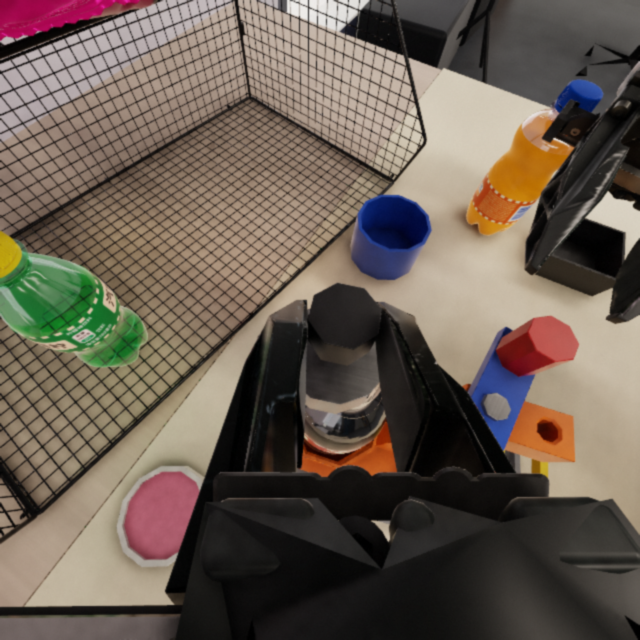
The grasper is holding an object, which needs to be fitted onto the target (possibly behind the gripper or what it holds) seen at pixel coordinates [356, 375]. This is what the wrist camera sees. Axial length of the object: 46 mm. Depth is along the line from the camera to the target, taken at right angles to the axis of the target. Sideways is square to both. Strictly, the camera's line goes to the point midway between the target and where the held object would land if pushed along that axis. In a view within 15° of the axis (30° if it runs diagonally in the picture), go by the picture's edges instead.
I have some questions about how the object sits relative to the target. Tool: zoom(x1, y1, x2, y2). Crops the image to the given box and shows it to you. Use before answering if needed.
zoom(200, 260, 410, 470)
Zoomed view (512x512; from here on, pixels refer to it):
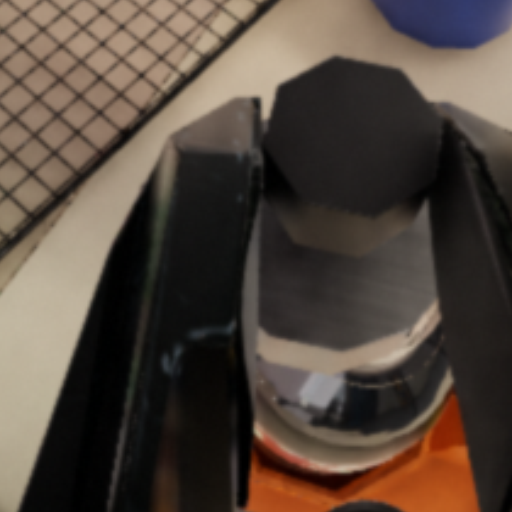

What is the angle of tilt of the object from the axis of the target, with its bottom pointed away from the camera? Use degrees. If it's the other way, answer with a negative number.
-1

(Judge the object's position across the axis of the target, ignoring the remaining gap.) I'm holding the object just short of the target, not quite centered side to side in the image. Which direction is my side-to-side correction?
Rightward.

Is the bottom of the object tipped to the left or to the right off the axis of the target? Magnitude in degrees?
Right, 1 degree
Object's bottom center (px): [321, 256]
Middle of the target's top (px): [380, 282]
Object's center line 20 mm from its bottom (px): [332, 213]
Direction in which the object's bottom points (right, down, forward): [-0.05, 0.44, 0.89]
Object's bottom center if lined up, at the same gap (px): [391, 265]
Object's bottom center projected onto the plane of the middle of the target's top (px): [315, 274]
